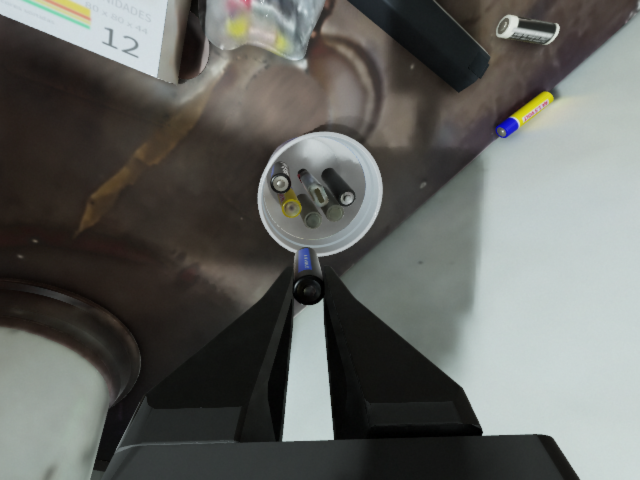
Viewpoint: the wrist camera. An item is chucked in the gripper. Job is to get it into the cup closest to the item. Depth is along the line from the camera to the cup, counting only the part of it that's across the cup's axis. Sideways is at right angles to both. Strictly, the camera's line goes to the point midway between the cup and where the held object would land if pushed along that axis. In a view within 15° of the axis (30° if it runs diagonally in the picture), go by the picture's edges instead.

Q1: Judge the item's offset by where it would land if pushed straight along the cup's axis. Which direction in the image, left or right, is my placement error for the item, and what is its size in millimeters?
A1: Left, 26.1 mm
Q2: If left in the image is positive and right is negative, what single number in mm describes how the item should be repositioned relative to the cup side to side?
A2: -26.1 mm
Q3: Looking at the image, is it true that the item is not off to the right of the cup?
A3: Yes
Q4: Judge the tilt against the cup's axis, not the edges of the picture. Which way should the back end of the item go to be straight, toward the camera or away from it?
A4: Away from the camera, by 16°.
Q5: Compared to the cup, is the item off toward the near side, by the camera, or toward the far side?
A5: Toward the far side, 19.3 mm.
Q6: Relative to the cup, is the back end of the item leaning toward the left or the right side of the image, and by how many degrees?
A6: Toward the left side, 2 degrees
